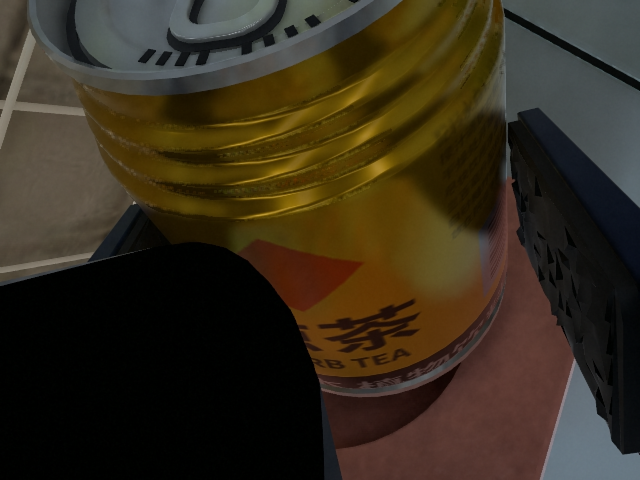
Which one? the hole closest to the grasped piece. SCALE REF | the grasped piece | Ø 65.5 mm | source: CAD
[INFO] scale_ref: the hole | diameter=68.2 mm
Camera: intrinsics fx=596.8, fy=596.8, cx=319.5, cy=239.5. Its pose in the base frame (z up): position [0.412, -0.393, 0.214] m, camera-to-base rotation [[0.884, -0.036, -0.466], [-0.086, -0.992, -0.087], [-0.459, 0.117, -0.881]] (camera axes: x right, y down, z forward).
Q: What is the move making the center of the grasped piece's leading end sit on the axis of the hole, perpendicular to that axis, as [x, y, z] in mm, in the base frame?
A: [-8.8, -6.4, 7.6]
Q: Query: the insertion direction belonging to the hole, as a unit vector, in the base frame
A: [-0.16, -0.65, -0.74]
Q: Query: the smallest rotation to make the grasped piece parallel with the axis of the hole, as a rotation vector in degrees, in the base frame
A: [-2, 0, 0]
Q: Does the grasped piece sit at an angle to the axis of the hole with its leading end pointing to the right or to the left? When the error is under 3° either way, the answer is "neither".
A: neither
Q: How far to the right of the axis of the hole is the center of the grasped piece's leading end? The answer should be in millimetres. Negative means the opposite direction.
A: 12.8
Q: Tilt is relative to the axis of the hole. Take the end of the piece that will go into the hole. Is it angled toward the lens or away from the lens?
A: Away from the lens
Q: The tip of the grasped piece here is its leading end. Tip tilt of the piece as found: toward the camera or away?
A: As found, the tip is tilted 2° away from the camera.
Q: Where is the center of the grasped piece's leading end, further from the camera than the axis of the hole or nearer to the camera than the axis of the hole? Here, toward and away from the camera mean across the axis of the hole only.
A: further
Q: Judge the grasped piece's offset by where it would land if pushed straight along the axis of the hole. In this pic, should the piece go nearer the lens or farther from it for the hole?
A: Nearer
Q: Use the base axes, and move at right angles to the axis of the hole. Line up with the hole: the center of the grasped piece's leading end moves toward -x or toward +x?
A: -x
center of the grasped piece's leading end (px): x=370, y=269
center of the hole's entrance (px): x=333, y=313
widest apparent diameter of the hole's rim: 272 px
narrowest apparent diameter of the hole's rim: 233 px
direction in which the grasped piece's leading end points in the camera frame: [0.26, 0.54, 0.80]
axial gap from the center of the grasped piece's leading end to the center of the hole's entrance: 6.3 mm
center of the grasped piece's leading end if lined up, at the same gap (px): x=327, y=300
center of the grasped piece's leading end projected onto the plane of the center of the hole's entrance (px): x=374, y=282
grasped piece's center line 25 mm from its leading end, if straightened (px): x=348, y=208
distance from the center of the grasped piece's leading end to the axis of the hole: 13.3 mm
